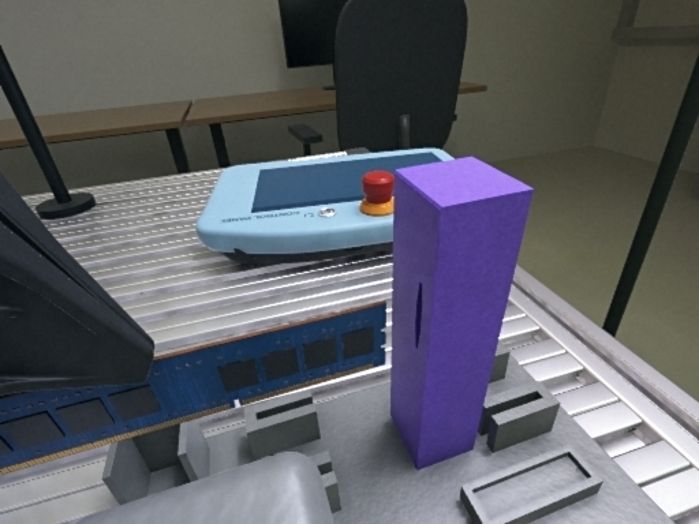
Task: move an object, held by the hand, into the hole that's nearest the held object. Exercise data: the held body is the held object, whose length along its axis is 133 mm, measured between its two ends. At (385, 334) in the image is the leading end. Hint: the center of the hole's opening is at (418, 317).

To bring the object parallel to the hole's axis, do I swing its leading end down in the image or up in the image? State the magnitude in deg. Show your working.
Leading end at (385, 334)
50 mm back along its center line: (243, 372)
If it were straight, that would be at (243, 373)
The difference has a component of 1.0 px up in the image
At about 3.13 px/mm, that's 1.0 / 3.13 = 0.3 mm
Its rear end leans asin(0.3 / 50) = 0° that way
=> 0 degrees
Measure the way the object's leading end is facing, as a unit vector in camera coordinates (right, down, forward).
[0.95, -0.20, 0.23]
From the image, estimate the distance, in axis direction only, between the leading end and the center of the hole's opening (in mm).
12.9 mm
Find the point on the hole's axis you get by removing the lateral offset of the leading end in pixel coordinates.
(385, 326)
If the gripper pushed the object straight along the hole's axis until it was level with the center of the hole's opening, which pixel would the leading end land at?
(418, 325)
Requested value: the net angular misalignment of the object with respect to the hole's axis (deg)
0 degrees
